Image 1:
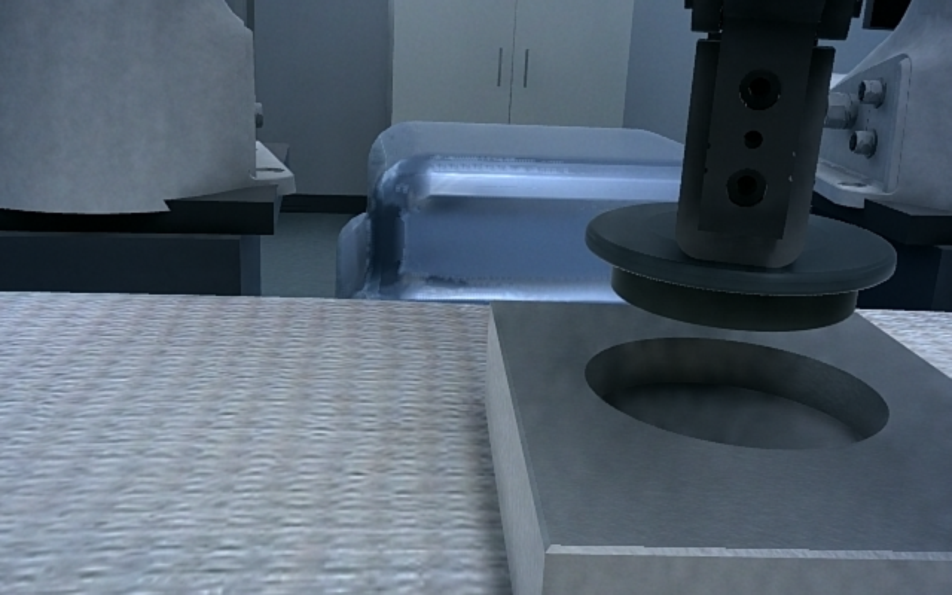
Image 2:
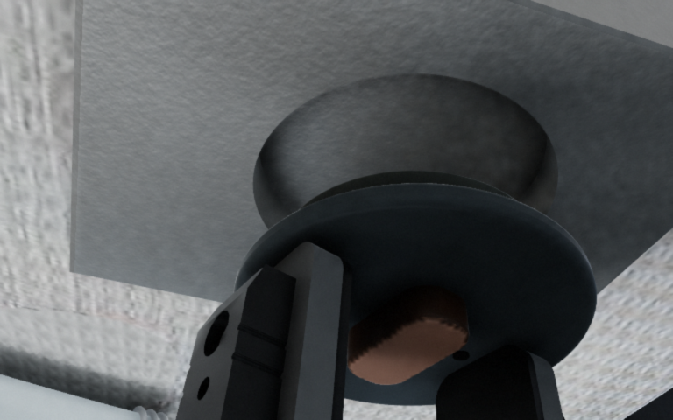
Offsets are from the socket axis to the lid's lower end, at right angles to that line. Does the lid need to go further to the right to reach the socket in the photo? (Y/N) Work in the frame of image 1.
Y
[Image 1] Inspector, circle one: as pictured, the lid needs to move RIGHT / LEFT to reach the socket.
Right
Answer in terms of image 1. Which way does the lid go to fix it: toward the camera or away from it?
Away from the camera, 2.5 mm.
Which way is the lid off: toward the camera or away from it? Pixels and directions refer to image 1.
Toward the camera, 2.5 mm.
